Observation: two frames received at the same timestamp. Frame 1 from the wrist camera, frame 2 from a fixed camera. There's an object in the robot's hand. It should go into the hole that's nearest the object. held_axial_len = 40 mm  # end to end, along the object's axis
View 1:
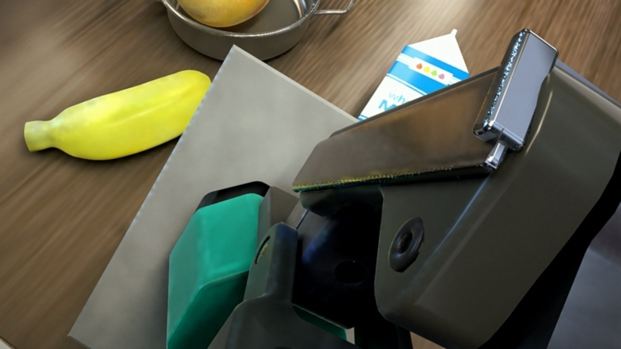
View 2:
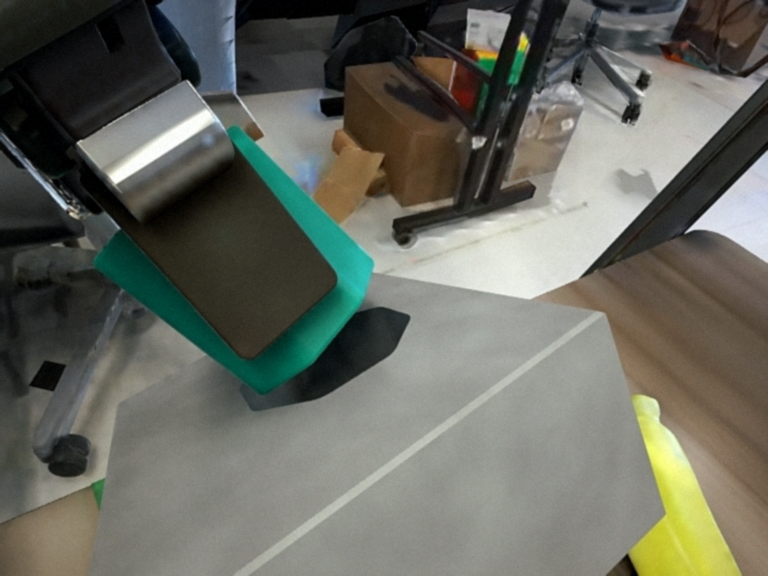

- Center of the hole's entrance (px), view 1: (249, 253)
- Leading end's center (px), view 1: (242, 259)
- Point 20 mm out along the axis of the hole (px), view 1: (235, 272)
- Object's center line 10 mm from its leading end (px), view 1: (246, 278)
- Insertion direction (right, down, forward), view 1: [0.06, -0.10, 0.99]
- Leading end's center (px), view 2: (312, 323)
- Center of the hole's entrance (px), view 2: (324, 352)
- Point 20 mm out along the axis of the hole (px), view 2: (285, 274)
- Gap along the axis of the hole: 7.4 mm
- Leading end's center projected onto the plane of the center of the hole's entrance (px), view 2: (326, 351)
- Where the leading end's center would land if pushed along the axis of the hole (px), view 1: (246, 253)

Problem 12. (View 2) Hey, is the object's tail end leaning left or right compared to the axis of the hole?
Left

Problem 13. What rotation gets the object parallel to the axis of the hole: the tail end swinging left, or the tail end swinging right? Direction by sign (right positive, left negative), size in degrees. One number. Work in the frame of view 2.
+22
